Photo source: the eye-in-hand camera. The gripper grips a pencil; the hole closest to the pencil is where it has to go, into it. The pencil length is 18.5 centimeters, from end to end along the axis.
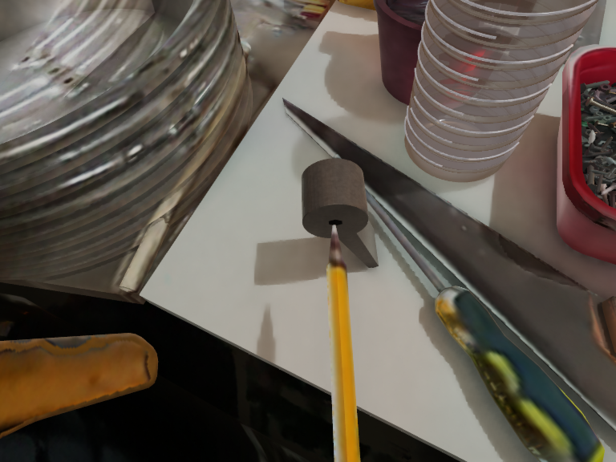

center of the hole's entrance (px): (335, 222)
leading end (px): (334, 225)
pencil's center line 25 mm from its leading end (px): (336, 268)
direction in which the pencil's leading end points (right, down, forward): [-0.02, -0.87, 0.50]
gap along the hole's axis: 14.0 mm
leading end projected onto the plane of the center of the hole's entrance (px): (332, 203)
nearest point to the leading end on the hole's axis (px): (337, 243)

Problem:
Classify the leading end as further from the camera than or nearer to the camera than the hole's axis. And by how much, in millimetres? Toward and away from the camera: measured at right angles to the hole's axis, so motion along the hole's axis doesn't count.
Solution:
20.6 mm nearer

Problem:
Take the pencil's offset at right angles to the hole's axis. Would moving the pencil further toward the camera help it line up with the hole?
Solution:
No
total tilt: 1°
